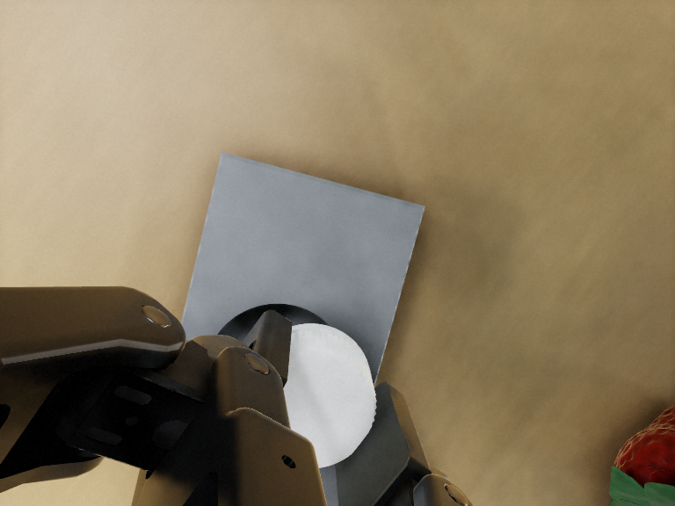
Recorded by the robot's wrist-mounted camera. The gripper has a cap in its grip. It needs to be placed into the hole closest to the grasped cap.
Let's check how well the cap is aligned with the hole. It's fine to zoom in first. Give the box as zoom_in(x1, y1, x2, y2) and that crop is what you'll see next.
zoom_in(120, 146, 480, 506)
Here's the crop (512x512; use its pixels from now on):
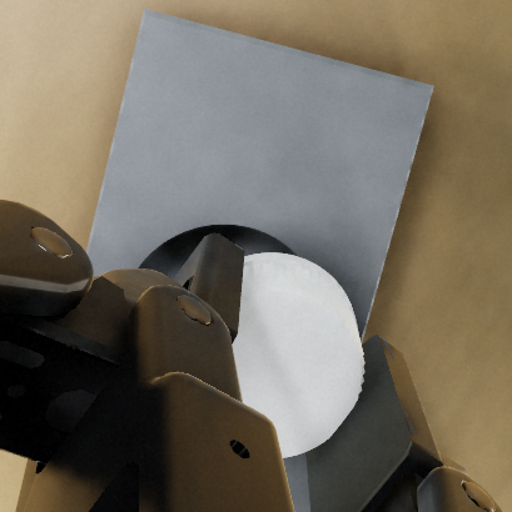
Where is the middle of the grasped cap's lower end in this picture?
(270, 335)
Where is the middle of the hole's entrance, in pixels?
(222, 322)
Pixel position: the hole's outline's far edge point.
(233, 416)
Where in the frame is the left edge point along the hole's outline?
(120, 335)
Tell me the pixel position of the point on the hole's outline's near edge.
(211, 225)
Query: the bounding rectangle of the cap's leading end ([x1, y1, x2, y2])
[183, 252, 355, 414]
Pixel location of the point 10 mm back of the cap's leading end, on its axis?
(271, 358)
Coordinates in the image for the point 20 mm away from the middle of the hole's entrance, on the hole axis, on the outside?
(223, 366)
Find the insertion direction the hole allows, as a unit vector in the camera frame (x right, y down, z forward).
[-0.11, -0.14, 0.98]
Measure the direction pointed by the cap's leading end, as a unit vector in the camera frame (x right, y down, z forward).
[-0.06, -0.18, 0.98]
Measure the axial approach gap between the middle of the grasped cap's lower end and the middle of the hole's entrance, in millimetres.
2
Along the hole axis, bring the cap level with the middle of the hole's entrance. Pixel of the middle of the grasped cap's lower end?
(269, 331)
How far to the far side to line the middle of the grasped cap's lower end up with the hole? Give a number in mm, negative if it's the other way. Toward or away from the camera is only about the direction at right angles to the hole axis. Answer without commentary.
-3
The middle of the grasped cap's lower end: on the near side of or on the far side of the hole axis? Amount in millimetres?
3 mm to the far side
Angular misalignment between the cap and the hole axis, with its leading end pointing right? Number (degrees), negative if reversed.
3.1
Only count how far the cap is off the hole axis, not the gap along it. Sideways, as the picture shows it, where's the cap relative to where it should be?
Too far right
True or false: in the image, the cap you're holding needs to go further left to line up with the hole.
True
